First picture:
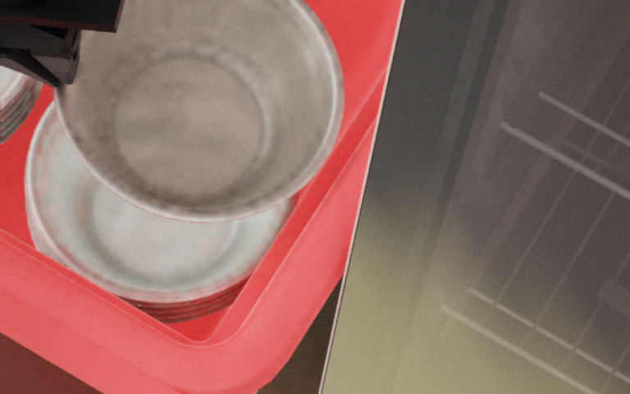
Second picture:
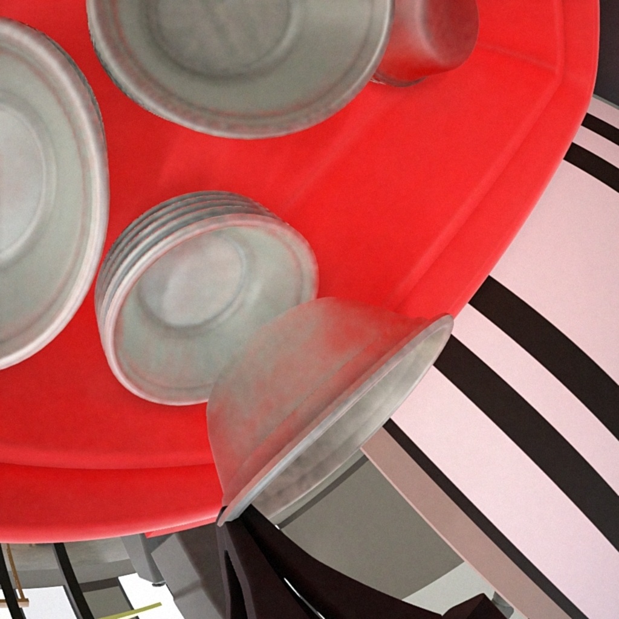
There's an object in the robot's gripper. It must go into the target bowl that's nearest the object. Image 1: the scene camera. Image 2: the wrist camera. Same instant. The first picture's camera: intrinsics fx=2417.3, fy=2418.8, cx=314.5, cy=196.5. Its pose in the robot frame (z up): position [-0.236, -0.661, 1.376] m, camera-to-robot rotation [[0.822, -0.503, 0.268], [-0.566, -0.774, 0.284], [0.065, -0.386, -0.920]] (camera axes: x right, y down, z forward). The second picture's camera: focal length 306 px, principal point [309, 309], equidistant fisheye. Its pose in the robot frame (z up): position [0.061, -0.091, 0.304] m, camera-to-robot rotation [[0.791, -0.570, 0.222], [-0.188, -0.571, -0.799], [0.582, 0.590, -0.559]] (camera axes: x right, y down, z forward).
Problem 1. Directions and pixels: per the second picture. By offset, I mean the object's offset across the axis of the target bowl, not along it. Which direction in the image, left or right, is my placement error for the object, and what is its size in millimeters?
Right, 13.6 mm
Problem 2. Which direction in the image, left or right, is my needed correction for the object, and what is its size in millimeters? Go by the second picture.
Left, 13.6 mm
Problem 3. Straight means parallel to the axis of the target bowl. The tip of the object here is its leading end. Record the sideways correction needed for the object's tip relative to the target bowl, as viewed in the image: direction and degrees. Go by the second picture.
Right, 4°
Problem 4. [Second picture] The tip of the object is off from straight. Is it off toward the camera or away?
toward
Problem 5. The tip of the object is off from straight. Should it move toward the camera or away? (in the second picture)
away
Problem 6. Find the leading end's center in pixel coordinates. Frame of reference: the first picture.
[187, 127]
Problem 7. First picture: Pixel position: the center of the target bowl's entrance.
[164, 173]
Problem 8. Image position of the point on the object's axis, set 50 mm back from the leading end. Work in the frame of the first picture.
[198, 88]
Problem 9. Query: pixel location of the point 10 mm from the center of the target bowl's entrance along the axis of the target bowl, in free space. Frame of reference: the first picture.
[164, 165]
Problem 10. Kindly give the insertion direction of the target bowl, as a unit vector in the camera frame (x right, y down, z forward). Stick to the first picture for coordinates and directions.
[-0.06, 0.39, 0.92]
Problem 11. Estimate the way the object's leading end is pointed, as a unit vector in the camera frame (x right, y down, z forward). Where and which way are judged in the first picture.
[-0.17, 0.37, 0.92]
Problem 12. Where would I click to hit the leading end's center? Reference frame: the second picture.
[280, 365]
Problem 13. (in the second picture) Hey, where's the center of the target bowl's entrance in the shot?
[224, 328]
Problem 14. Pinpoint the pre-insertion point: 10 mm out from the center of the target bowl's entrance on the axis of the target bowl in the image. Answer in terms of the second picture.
[231, 339]
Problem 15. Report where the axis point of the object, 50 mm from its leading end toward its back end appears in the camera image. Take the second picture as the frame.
[344, 433]
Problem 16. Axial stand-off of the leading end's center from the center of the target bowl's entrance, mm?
44.2 mm
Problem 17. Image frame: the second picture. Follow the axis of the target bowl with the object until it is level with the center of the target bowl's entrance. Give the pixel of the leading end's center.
[242, 316]
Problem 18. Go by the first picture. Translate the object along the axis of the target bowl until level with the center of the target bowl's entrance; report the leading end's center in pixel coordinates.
[185, 160]
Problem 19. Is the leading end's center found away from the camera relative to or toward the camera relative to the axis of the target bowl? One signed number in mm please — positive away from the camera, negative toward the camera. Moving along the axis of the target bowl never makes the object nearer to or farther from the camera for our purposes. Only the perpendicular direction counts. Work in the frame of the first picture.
7.6
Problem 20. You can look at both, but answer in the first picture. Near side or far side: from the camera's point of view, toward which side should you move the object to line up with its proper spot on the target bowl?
Near side
